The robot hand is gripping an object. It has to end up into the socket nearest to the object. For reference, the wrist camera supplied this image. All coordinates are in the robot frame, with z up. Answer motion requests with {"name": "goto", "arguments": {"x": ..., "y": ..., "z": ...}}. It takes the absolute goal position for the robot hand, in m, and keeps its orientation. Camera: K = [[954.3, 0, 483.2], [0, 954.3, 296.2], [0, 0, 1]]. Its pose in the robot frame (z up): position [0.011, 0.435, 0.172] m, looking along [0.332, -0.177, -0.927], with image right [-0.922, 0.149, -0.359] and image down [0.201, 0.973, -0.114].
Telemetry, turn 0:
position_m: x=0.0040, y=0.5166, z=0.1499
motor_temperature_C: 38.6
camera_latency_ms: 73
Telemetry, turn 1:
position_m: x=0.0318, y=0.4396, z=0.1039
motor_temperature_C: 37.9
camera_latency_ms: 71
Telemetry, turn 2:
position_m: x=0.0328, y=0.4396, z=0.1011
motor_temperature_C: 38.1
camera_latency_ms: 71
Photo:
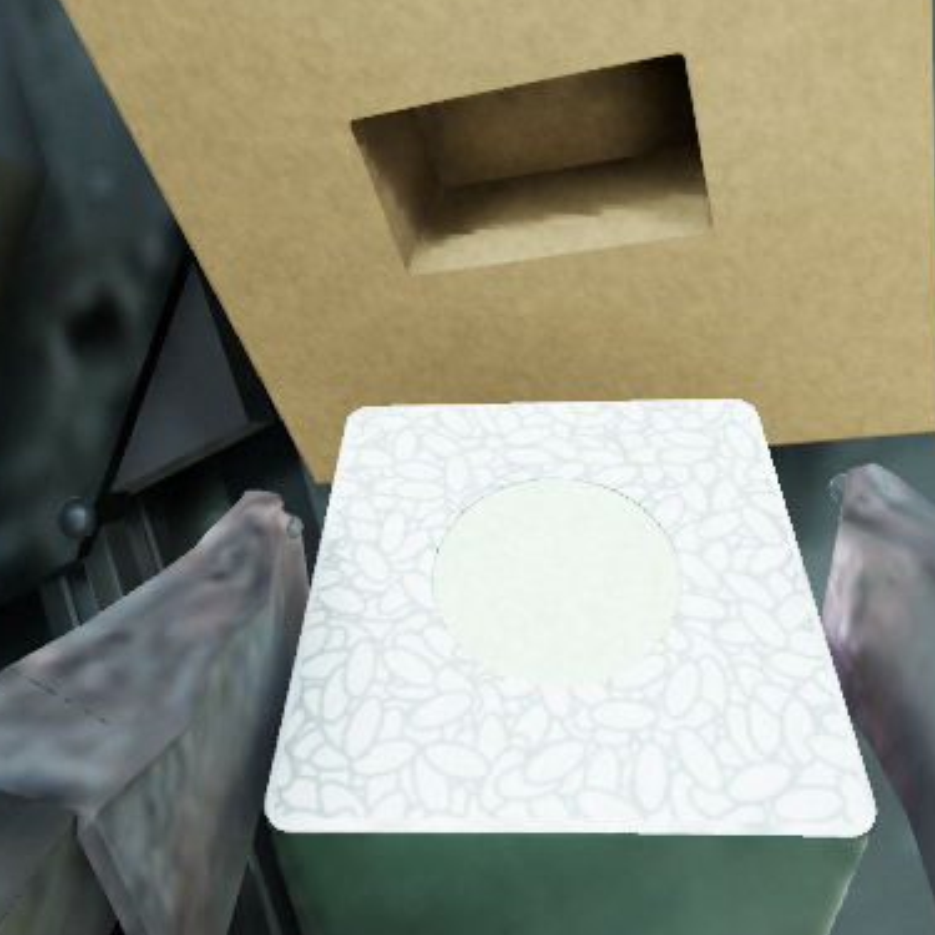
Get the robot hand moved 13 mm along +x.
{"name": "goto", "arguments": {"x": 0.0458, "y": 0.4396, "z": 0.1011}}

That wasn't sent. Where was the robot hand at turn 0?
x=0.0040, y=0.5166, z=0.1499

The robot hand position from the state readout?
x=0.0328, y=0.4396, z=0.1011

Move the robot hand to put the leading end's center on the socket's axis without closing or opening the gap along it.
{"name": "goto", "arguments": {"x": 0.0327, "y": 0.4275, "z": 0.1126}}
